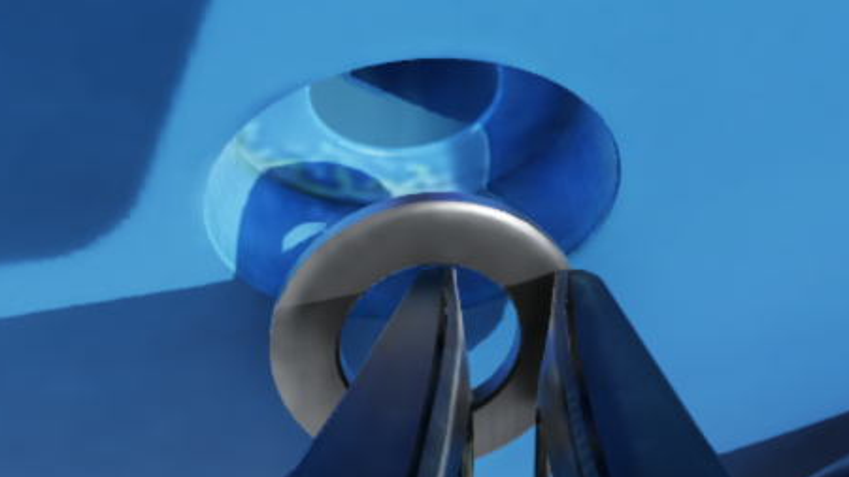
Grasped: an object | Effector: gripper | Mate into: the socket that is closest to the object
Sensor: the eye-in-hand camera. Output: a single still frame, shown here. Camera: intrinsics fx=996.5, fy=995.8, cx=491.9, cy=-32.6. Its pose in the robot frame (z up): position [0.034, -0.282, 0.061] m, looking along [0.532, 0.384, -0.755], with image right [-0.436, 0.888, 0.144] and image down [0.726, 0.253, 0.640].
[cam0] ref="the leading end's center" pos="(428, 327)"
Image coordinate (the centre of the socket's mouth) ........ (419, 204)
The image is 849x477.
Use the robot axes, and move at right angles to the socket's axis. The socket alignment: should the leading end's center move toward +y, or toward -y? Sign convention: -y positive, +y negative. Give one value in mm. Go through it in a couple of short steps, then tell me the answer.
Move to the right ≈ 0.3 mm, along [-0.46, 0.89, 0.00]
Move further from the camera ≈ -8.6 mm, along [0.89, 0.46, 0.00]
y: 0.3 × 0.89 + -8.6 × 0.46 = -3.7 mm
So: 3.7

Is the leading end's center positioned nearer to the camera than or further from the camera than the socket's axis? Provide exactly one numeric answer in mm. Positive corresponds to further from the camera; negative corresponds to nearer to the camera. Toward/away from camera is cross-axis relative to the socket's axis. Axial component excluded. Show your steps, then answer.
Leading end at (428, 327), socket at (419, 204)
Gap along the axis ≈ 8.1 mm
Pushed straight in, it lands at (421, 255)
Its miss has a component of 51.0 px further from the camera
Scale that way ≈ 5.91 px/mm
Offset = 51.0 / 5.91 = 8.6 mm
So: 8.6

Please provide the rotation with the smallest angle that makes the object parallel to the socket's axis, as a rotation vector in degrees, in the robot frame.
[-9, 21, 0]

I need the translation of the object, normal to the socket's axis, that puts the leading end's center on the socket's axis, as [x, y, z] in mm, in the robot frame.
[-7.8, -3.6, 0.0]

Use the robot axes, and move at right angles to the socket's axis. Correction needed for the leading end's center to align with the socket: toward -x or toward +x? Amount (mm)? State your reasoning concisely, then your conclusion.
Move to the right ≈ 0.3 mm, along [-0.46, 0.89, 0.00]
Move further from the camera ≈ -8.6 mm, along [0.89, 0.46, 0.00]
x: 0.3 × -0.46 + -8.6 × 0.89 = -7.8 mm
So: -x, 7.8 mm

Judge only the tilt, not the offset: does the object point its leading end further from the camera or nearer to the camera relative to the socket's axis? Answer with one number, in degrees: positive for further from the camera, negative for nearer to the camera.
23

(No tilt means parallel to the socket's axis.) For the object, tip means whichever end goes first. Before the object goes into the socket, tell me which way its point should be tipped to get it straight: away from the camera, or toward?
Toward

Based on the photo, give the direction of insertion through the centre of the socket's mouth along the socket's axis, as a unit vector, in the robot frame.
[0.00, 0.00, -1.00]

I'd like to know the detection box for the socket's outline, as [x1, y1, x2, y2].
[206, 58, 618, 318]

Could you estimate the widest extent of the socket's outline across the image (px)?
412 px

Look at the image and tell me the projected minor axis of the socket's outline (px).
253 px

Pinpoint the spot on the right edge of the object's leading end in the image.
(579, 304)

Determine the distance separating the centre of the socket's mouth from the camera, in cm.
10.0 cm

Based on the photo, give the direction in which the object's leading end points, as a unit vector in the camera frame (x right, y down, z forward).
[-0.15, -0.29, 0.95]

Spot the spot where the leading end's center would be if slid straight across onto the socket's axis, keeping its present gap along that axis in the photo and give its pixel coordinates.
(427, 277)

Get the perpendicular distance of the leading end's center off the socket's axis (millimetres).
8.6 mm
